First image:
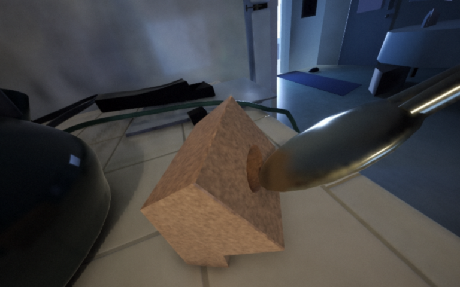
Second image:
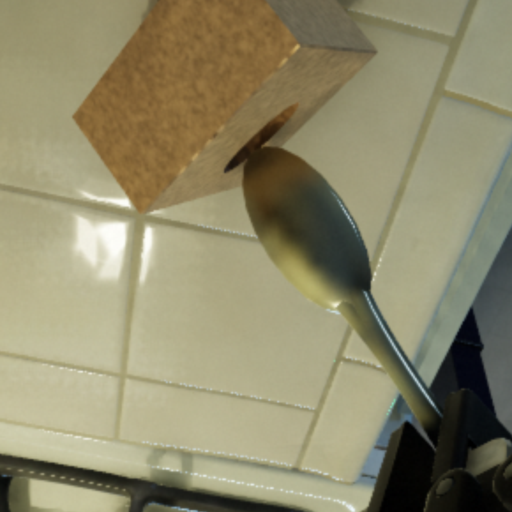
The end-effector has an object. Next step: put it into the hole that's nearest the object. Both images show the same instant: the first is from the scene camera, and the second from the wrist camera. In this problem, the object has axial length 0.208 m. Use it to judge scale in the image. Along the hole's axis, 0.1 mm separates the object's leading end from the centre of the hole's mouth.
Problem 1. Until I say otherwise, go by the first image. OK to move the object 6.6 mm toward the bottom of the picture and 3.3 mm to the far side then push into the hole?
Not yet. That move goes the wrong way. Swing the object's rear end 5 degrees toward the bottom of the picture and 4 degrees to the far side, pivoting on its leading end. Shift the object 6.6 mm toward the top of the picture and 3.3 mm to the far side. Then slide it straight in.
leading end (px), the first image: [258, 178]
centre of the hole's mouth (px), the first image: [255, 165]
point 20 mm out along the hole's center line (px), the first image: [291, 149]
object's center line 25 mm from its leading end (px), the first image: [305, 155]
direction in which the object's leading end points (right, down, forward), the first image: [-0.66, 0.51, 0.55]
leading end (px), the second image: [251, 152]
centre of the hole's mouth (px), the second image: [260, 139]
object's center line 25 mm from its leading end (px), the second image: [294, 215]
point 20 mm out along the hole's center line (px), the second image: [298, 189]
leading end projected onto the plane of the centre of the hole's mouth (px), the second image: [251, 152]
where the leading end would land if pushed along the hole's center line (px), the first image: [258, 178]
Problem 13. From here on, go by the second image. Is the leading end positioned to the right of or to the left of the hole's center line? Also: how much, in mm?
left, 4.7 mm
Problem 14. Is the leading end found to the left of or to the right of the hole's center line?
left
